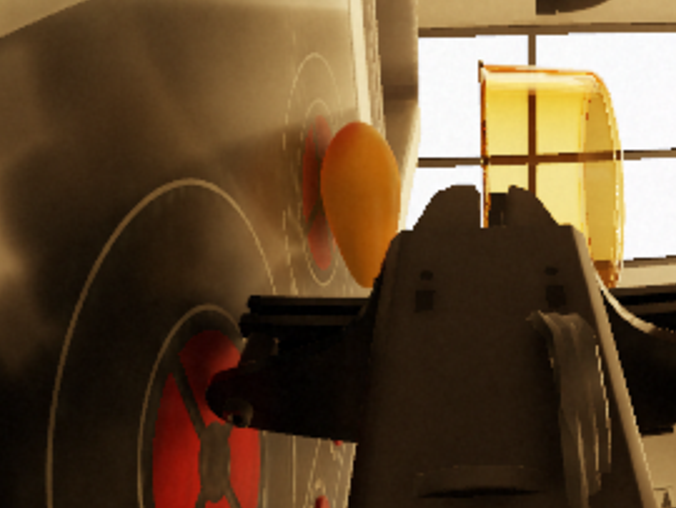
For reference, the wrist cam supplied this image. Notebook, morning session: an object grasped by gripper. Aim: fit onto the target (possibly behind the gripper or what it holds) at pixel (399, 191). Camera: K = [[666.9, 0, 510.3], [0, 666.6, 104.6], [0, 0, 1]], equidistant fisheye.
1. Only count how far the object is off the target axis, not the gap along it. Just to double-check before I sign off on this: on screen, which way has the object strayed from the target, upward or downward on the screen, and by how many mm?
Downward, 1.7 mm
